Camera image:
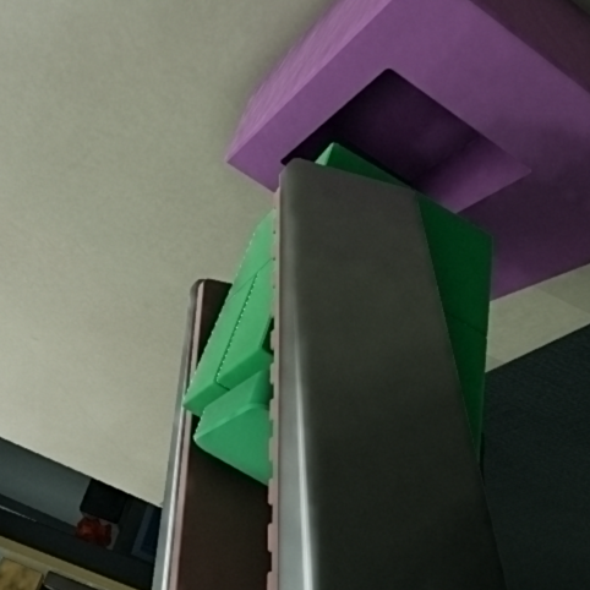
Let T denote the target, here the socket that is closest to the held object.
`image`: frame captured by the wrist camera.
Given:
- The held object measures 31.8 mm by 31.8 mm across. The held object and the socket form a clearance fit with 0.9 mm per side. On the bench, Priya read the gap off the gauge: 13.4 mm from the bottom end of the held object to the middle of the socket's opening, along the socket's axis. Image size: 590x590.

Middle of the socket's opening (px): [396, 166]
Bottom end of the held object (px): [363, 231]
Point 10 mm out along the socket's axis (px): [390, 205]
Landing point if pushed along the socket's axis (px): [372, 179]
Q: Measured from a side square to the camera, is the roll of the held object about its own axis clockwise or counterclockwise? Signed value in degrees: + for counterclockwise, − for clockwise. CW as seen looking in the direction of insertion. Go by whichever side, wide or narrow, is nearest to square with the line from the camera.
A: -23.3
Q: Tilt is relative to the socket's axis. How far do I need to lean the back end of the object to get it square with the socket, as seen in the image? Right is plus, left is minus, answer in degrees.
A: 3.8°
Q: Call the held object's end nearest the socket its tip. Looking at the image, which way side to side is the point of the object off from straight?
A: Right
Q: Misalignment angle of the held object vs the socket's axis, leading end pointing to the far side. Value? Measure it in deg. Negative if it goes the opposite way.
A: +1.1
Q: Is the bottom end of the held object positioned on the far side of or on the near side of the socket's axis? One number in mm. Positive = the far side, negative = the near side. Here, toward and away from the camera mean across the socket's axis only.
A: +4.9
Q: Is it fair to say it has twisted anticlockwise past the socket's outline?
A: Yes
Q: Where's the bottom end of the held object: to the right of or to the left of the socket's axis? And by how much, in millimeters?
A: 4.1 mm left
